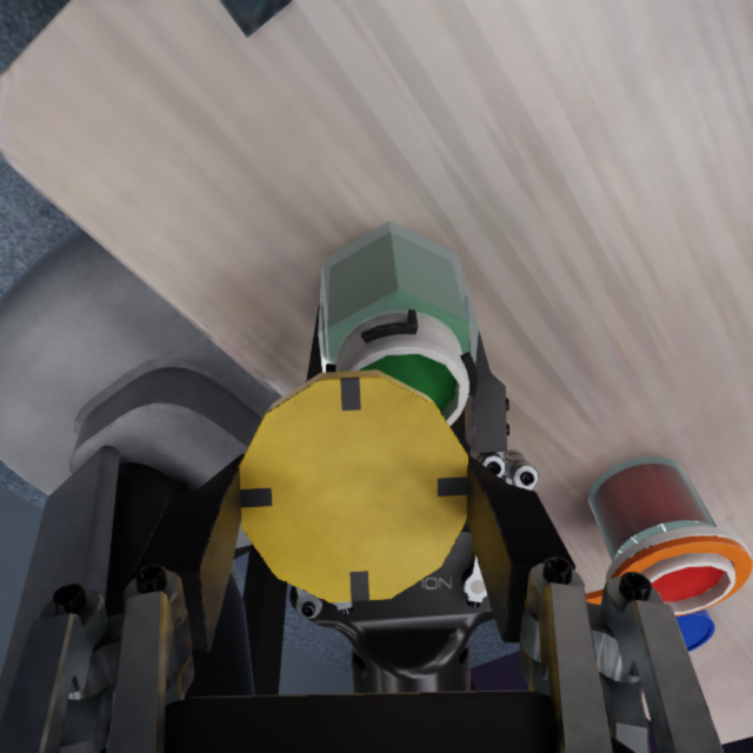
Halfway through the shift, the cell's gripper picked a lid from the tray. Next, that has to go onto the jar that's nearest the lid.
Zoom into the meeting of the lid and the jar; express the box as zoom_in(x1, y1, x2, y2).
zoom_in(120, 190, 520, 590)
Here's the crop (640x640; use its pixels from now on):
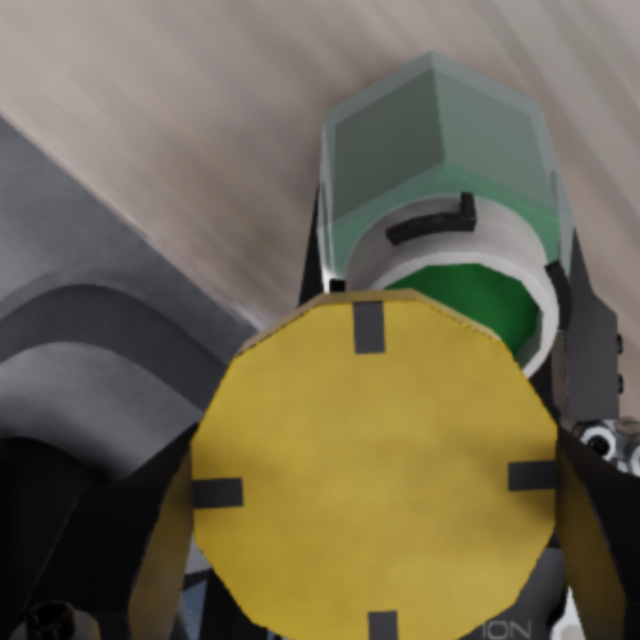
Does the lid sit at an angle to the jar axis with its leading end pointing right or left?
left
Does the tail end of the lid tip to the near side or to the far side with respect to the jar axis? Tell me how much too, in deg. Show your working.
If it were straight, the lid would be seen about 49° from end-on
It's seen about 16° from end-on
Its tail end leans 49 - 16 = 33° to the near side, so its leading end points to the far side
Answer: near side, 33°
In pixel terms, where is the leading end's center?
(374, 454)
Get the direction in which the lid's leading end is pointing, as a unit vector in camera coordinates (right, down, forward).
[-0.05, -0.11, 0.99]
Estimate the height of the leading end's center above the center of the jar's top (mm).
32.9 mm
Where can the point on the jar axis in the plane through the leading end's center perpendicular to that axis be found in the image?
(466, 453)
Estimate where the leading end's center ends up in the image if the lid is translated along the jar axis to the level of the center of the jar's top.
(372, 336)
